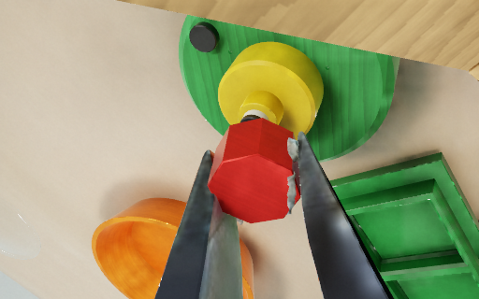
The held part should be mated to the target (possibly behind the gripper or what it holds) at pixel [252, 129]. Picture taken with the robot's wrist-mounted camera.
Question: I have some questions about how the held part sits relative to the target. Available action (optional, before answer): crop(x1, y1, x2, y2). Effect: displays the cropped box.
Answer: crop(170, 80, 310, 220)
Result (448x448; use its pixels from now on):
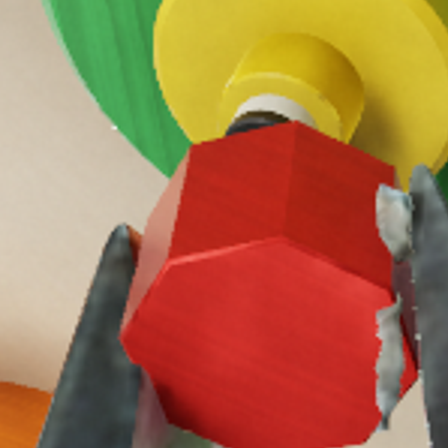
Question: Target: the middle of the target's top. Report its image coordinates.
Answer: (263, 157)
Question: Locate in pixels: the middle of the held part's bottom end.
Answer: (284, 231)
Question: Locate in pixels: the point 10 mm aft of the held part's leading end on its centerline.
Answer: (274, 314)
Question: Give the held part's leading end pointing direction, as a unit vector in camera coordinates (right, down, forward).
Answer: [0.11, -0.61, 0.79]
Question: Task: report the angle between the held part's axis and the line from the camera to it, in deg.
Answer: 38 degrees
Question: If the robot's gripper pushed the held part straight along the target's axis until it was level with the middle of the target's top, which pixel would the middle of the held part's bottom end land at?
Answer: (328, 141)
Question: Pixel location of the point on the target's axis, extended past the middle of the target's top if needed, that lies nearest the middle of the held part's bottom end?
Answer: (216, 246)
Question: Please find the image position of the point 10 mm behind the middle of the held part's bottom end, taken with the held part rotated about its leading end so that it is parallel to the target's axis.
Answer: (243, 316)
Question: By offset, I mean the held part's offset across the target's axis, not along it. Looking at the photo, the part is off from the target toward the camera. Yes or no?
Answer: Yes
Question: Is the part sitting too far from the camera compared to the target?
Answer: No
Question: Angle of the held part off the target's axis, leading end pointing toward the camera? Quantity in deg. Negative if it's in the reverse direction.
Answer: -8
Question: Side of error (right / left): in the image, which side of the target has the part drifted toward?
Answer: Right
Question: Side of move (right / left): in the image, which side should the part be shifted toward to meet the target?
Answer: Left
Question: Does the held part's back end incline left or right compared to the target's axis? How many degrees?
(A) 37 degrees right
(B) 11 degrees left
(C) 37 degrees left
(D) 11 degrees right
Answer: D
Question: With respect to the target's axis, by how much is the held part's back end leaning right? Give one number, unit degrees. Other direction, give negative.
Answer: 11
